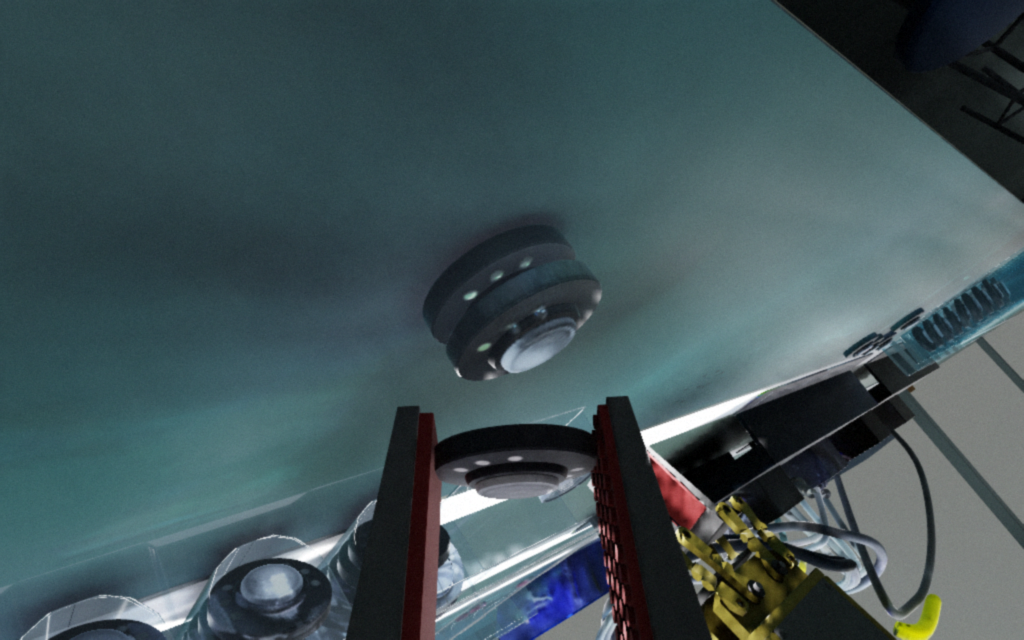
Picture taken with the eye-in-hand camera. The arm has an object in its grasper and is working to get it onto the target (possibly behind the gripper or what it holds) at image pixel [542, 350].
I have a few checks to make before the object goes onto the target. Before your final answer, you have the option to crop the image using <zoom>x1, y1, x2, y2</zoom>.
<zoom>360, 330, 650, 620</zoom>
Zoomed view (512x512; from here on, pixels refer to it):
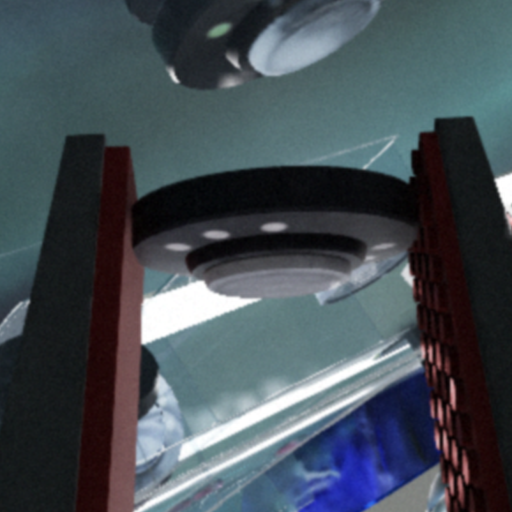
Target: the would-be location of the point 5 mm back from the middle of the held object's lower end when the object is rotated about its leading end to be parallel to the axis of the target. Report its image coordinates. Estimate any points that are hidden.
(293, 241)
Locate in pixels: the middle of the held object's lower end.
(273, 206)
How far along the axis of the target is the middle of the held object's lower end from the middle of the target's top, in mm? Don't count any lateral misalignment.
12 mm
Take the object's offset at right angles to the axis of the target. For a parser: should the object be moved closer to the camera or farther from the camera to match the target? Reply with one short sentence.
It should be moved closer to the camera.
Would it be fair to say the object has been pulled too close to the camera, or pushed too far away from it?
pushed
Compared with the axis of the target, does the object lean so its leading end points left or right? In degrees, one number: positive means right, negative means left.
26
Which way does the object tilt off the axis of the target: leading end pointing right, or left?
right
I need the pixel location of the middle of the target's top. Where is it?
(322, 35)
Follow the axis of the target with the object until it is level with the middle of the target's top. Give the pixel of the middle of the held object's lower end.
(227, 127)
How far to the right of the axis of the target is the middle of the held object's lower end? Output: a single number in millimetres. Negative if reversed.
-16
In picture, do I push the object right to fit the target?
Yes
